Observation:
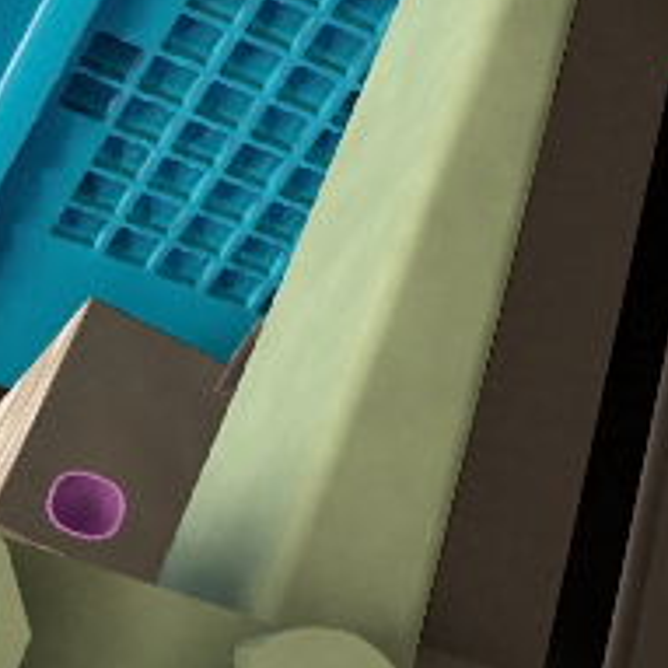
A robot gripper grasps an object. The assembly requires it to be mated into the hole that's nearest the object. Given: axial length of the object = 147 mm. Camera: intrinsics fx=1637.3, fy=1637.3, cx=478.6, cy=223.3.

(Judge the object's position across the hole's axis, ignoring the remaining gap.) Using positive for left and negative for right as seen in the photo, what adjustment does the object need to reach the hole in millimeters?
+4.9 mm

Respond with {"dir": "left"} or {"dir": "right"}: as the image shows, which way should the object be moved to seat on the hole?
{"dir": "left"}

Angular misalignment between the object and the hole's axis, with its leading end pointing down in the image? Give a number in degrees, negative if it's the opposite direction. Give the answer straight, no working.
-1

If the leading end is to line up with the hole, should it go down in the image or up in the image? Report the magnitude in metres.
down, 0.0055 m

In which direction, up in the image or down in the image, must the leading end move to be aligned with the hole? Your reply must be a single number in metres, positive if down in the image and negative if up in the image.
0.0055
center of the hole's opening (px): (86, 505)
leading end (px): (217, 393)
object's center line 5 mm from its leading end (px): (233, 380)
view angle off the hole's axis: 22°
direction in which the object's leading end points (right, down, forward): [-0.48, 0.37, 0.79]
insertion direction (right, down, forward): [-0.49, 0.39, 0.78]
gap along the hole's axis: 0.0313 m
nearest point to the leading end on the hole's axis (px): (172, 432)
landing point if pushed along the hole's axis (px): (128, 469)
